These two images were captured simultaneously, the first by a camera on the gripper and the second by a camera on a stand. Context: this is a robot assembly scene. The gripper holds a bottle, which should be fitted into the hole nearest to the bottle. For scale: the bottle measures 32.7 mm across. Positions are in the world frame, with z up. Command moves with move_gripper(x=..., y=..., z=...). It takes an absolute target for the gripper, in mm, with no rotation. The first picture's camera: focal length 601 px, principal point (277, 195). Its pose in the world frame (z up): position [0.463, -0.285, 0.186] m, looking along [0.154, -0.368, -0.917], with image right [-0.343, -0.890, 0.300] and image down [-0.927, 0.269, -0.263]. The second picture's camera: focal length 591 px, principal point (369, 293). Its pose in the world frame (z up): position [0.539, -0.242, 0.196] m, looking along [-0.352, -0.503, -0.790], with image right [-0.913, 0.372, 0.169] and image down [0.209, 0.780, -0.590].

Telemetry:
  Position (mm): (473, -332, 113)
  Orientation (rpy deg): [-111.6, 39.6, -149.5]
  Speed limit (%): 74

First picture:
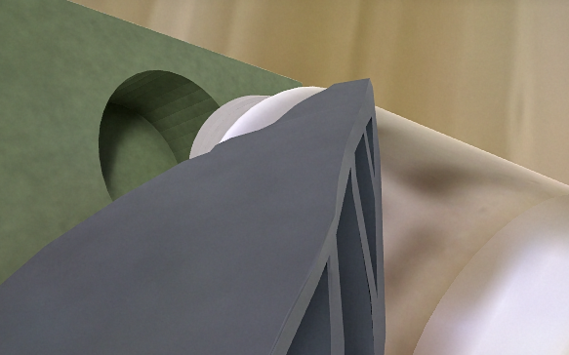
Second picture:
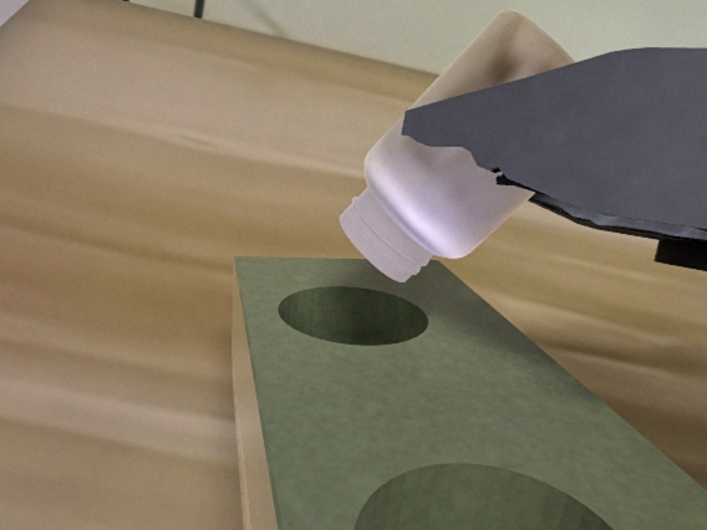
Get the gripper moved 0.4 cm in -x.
move_gripper(x=469, y=-332, z=113)
